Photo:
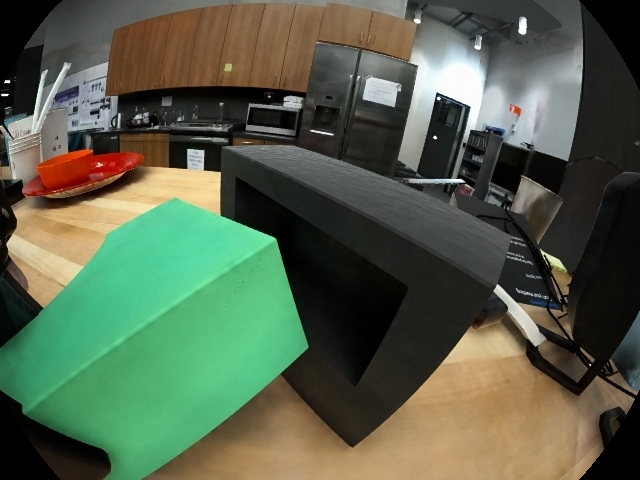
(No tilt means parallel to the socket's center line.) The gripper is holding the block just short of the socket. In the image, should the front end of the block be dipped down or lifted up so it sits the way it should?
down

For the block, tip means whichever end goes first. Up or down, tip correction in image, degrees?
Down 15°

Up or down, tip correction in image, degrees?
Down 15°

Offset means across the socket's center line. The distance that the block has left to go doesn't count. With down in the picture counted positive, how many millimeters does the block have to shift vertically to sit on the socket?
9.9 mm

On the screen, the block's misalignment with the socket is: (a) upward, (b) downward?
(a) upward

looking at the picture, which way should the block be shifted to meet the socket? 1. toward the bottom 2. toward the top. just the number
1

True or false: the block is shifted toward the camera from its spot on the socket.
False
